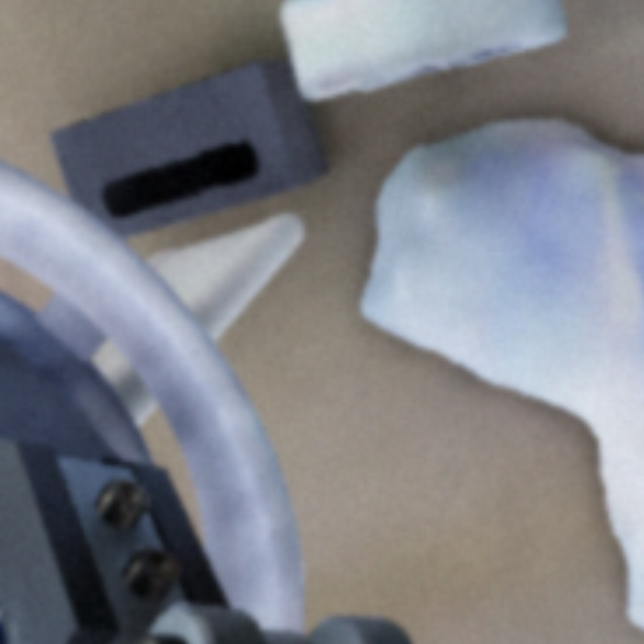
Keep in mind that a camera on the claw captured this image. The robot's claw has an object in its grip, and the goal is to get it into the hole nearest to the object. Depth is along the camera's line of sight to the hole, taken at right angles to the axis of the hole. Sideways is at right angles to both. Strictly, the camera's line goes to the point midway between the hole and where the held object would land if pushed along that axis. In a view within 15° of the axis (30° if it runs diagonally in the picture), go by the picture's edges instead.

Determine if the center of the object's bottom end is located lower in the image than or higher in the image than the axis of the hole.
lower

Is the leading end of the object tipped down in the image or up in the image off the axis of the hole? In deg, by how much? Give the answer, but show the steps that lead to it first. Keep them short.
Leading end at (225, 248)
50 mm back along its center line: (177, 291)
If it were straight, that would be at (174, 278)
The difference has a component of 13.5 px down in the image
At about 3.66 px/mm, that's 13.5 / 3.66 = 3.7 mm
Its back end leans asin(3.7 / 50) = 4° that way, so its leading end points up in the image
Answer: 4 deg up

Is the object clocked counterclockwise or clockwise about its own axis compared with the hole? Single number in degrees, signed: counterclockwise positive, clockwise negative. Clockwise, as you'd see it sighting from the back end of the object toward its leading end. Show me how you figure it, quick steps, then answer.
Across its leading end, its midline runs from (220, 233) to (231, 263)
Matched to the hole, that would run from (220, 233) to (230, 263)
So it's rolled about 2° counterclockwise
Answer: 2

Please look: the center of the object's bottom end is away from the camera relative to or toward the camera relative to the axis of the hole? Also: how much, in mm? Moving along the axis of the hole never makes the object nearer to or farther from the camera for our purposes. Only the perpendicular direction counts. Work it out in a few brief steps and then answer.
Leading end at (225, 248), hole at (178, 180)
Gap along the axis ≈ 8.6 mm
Pushed straight in, it lands at (233, 244)
Its miss has a component of 24.2 px toward the camera
Scale that way ≈ 2.91 px/mm
Offset = 24.2 / 2.91 = 8.3 mm
Answer: 8.3 mm toward
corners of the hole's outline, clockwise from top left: (98, 185), (250, 136), (262, 175), (109, 221)
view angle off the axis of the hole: 20 deg
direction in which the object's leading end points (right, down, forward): [0.39, -0.29, 0.87]
